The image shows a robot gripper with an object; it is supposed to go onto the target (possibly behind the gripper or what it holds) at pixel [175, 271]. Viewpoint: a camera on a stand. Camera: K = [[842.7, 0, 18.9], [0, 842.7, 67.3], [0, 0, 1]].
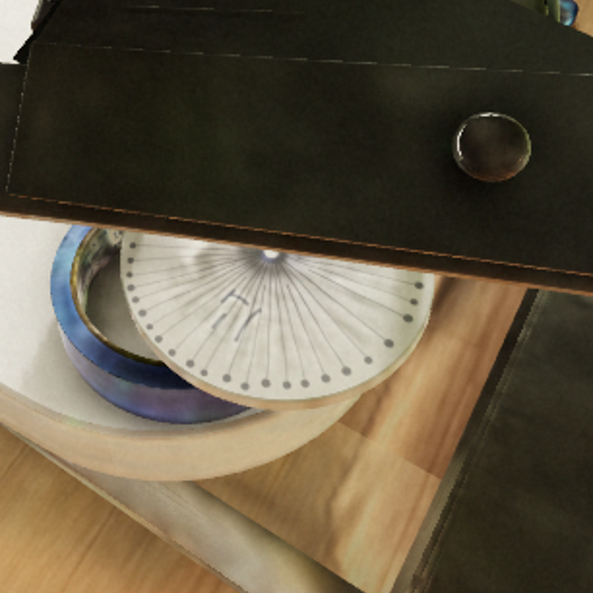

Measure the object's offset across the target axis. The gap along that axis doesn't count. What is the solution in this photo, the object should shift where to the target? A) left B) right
A
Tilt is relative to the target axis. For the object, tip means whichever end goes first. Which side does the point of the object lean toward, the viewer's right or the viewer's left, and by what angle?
The viewer's right, 2°
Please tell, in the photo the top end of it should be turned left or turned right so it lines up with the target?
right
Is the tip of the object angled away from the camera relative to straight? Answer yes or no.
yes
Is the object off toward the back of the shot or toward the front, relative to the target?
Toward the front
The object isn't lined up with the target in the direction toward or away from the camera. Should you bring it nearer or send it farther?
Farther
